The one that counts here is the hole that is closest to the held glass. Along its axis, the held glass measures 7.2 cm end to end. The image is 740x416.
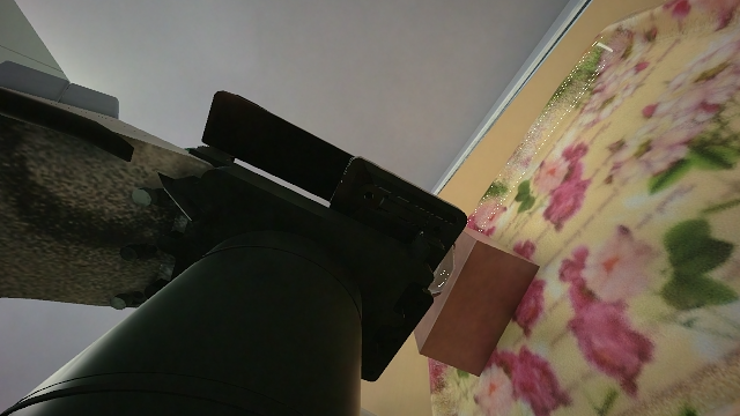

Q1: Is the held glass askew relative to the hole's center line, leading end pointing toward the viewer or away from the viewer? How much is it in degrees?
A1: 16° away
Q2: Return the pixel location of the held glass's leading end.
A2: (433, 265)
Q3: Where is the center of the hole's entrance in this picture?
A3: (437, 267)
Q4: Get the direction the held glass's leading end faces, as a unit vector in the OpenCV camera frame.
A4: [0.87, 0.38, 0.33]
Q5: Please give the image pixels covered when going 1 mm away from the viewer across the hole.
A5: 0.5
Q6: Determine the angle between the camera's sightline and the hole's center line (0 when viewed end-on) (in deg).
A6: 68
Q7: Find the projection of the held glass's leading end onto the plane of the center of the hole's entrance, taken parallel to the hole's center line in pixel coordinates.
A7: (441, 268)
